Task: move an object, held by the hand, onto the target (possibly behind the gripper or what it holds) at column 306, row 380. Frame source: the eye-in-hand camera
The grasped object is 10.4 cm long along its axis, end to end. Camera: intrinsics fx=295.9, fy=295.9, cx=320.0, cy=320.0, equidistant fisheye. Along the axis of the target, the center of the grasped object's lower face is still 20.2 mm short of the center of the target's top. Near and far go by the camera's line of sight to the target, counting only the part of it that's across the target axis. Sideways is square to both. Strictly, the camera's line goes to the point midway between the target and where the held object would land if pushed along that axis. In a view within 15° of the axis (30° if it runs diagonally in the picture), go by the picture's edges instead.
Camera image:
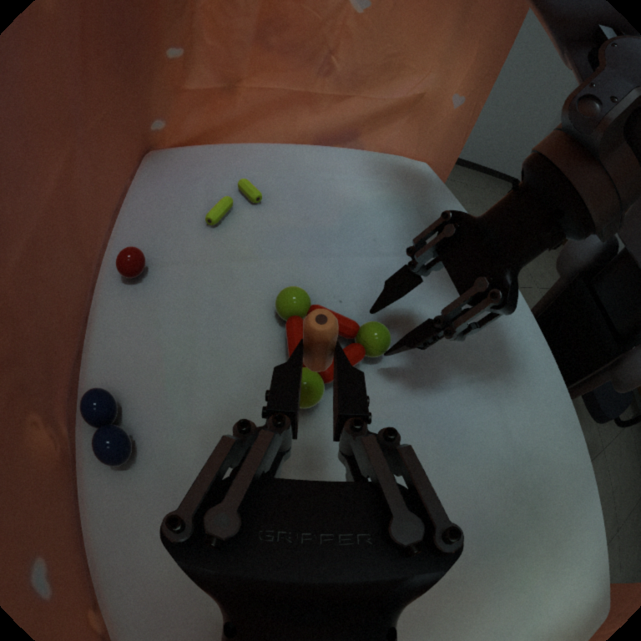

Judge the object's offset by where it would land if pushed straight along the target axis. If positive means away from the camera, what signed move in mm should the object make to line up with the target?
+3.0 mm
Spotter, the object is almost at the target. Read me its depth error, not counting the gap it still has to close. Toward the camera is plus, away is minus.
+3.0 mm
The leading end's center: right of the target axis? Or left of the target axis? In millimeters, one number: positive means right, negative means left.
5.1
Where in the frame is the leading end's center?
[315, 377]
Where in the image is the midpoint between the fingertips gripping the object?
[319, 342]
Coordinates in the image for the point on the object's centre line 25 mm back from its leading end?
[317, 363]
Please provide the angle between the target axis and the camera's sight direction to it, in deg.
22.0
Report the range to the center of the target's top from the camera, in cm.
23.2 cm
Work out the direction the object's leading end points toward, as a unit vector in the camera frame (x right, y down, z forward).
[-0.05, 0.53, 0.84]
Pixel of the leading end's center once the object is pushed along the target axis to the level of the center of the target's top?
[311, 386]
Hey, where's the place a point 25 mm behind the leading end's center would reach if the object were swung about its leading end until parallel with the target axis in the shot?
[322, 363]
